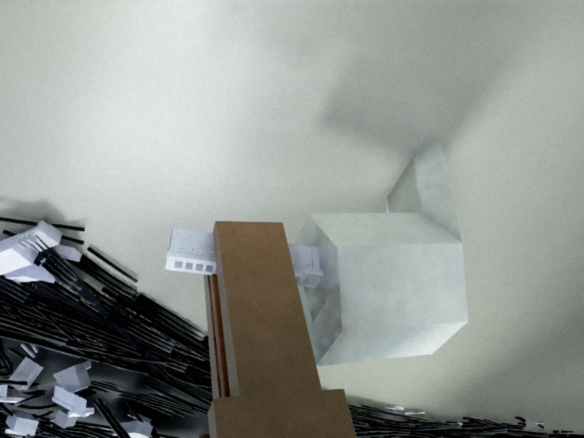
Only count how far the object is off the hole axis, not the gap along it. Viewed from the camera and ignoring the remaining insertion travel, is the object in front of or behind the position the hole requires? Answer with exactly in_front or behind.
in_front

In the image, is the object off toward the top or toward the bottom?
Top

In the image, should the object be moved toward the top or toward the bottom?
Bottom

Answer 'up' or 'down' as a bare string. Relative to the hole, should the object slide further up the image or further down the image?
down

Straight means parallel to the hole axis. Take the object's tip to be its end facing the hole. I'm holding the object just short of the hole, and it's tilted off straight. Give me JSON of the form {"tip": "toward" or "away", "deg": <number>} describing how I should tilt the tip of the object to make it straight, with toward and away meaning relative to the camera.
{"tip": "away", "deg": 7}

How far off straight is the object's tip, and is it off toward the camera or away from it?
7°, toward the camera

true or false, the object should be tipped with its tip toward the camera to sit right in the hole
false

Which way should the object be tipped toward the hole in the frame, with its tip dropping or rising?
rising
